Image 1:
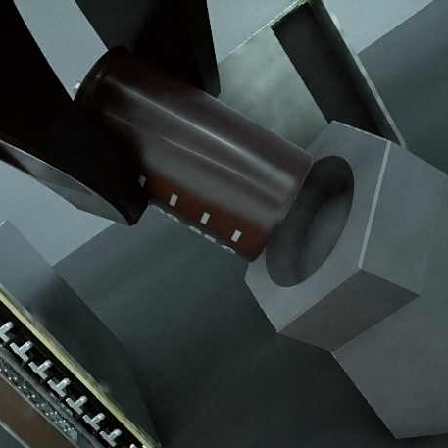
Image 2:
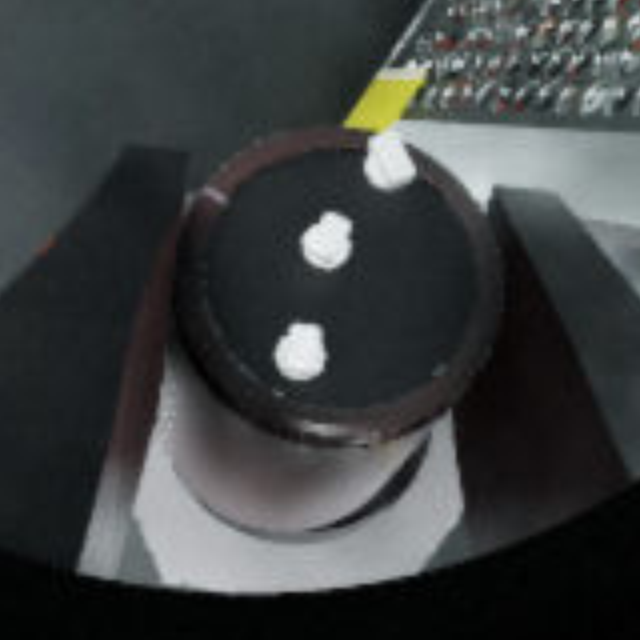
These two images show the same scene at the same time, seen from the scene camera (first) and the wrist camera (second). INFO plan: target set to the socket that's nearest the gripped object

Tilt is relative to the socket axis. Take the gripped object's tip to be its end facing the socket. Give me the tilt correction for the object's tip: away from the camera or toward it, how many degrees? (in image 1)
Away from the camera, 23°
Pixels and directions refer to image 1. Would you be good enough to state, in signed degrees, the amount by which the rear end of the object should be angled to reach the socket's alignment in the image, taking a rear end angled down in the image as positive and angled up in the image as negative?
+5°
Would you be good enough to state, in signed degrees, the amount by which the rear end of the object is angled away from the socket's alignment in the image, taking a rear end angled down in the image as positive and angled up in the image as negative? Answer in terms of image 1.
-5°
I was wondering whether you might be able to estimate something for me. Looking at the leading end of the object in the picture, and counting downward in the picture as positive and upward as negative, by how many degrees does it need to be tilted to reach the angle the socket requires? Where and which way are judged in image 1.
-5°
